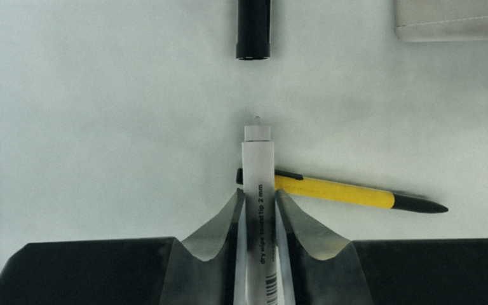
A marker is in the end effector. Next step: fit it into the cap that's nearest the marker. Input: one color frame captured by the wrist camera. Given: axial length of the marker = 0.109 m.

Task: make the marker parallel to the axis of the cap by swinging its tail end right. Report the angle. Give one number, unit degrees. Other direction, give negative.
-1

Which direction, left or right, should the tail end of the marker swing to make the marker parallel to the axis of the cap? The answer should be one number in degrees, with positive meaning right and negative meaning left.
-1

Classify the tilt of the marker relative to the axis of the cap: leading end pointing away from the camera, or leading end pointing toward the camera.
Away

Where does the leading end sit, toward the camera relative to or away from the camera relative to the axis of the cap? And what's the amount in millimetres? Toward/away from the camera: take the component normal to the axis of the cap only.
Can't tell exactly from this view: somewhere between 15 mm toward and 7 mm away. A closer look or another angle would help.

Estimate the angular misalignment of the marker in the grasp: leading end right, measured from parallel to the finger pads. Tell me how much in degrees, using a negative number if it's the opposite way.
0

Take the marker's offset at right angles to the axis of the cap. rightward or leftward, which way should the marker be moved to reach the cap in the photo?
leftward
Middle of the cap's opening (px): (253, 58)
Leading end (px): (257, 115)
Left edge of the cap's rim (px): (238, 59)
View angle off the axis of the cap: 85 degrees
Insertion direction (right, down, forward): [-0.03, -0.97, -0.24]
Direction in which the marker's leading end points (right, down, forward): [-0.03, -1.00, 0.01]
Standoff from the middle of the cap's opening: 27 mm
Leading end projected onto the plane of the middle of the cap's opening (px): (256, 59)
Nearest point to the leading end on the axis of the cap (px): (254, 116)
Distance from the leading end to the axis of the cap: 3 mm
